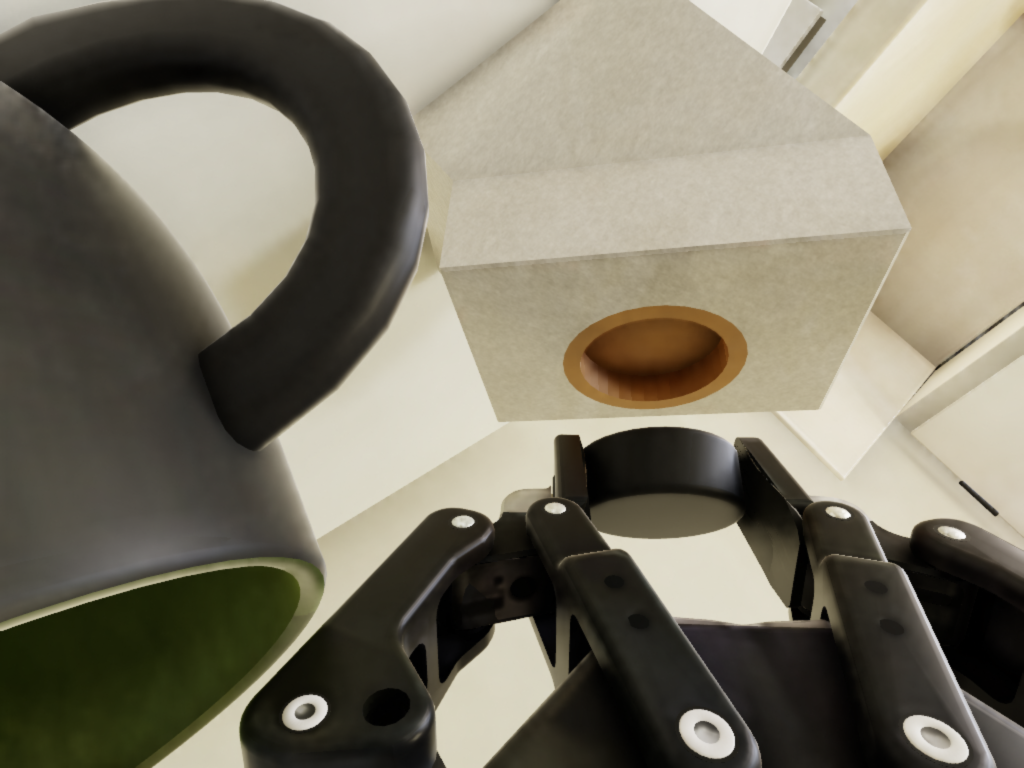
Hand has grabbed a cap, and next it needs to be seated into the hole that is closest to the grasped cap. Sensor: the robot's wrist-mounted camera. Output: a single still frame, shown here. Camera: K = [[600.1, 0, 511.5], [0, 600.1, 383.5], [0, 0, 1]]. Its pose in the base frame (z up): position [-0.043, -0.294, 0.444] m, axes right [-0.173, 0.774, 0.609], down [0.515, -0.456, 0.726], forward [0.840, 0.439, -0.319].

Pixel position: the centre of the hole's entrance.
(652, 363)
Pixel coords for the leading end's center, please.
(654, 457)
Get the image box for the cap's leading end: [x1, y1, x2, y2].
[576, 424, 737, 484]
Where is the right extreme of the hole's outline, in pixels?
(728, 356)
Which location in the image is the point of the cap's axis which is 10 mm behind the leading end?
(657, 492)
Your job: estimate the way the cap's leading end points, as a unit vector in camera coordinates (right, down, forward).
[0.04, -0.87, 0.49]
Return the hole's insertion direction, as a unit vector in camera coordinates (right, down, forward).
[0.05, -0.84, 0.54]
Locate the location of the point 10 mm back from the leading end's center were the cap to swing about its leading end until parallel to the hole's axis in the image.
(657, 491)
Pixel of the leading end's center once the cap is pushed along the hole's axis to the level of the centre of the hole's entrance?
(646, 363)
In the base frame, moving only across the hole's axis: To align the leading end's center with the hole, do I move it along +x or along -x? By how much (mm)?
0 mm
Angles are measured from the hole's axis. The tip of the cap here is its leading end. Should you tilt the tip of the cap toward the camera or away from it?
away
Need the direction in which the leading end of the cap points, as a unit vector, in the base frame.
[-0.04, 0.64, -0.77]
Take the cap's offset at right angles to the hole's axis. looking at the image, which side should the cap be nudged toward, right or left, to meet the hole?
right
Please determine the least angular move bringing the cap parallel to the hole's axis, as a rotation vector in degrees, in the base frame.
[1, -3, -2]
